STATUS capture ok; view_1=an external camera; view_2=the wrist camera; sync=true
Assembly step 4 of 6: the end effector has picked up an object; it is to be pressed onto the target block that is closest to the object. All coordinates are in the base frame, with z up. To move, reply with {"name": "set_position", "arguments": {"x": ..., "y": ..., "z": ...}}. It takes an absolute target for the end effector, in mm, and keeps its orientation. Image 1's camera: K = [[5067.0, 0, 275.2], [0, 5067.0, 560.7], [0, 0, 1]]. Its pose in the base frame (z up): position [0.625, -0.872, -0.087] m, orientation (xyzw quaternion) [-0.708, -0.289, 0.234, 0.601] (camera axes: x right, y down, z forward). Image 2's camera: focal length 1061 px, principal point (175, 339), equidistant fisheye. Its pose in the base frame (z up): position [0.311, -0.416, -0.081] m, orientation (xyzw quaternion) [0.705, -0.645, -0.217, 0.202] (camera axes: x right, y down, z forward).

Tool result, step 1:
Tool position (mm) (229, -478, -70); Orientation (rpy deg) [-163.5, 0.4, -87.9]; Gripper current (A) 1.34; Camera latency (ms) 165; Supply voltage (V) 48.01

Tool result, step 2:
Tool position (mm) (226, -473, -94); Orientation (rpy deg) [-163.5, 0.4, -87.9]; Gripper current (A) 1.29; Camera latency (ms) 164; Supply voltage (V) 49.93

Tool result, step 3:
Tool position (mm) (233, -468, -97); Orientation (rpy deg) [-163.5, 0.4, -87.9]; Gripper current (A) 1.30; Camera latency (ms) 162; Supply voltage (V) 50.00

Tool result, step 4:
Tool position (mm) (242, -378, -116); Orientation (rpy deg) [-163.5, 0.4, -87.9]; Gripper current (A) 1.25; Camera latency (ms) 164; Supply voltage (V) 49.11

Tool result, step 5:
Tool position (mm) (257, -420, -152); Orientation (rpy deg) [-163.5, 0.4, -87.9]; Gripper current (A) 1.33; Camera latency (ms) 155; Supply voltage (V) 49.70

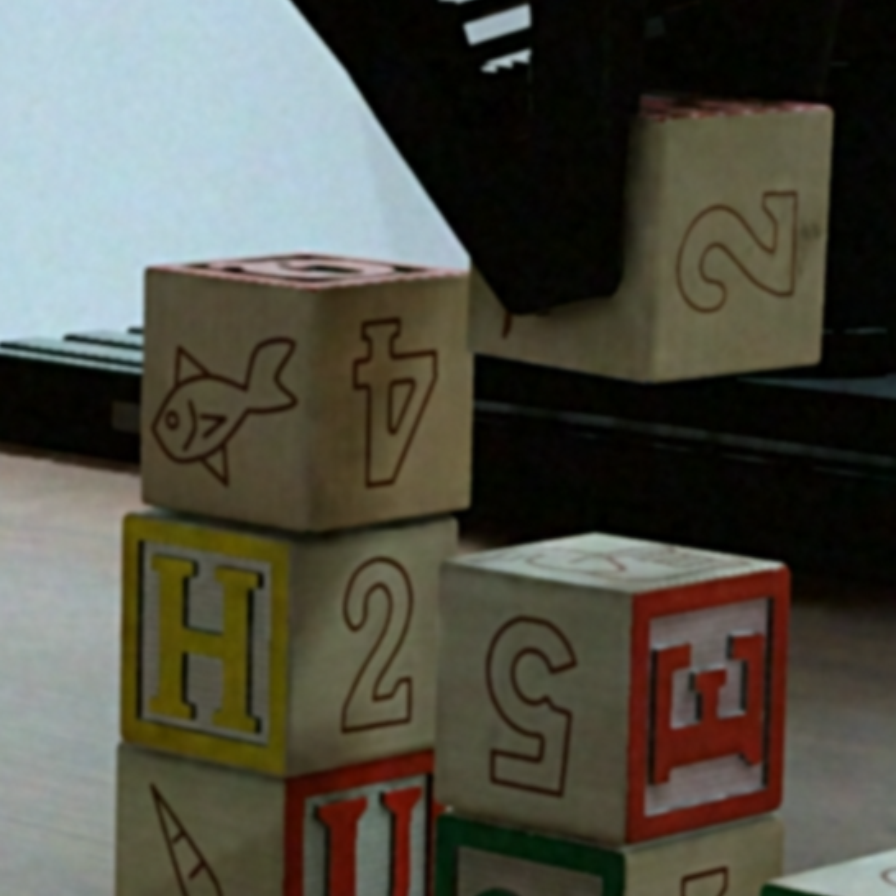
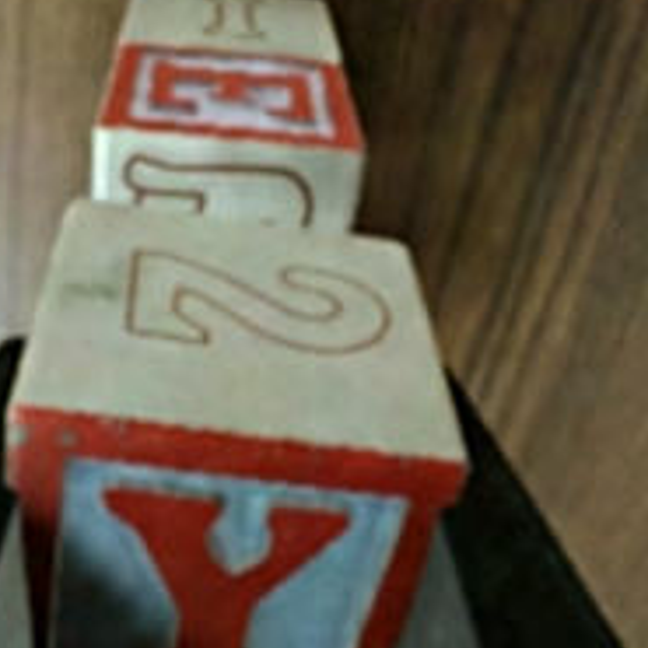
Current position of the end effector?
(257, -420, -152)
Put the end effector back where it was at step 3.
{"name": "set_position", "arguments": {"x": 233, "y": -468, "z": -97}}
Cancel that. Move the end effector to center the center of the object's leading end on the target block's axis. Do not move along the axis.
{"name": "set_position", "arguments": {"x": 254, "y": -420, "z": -152}}
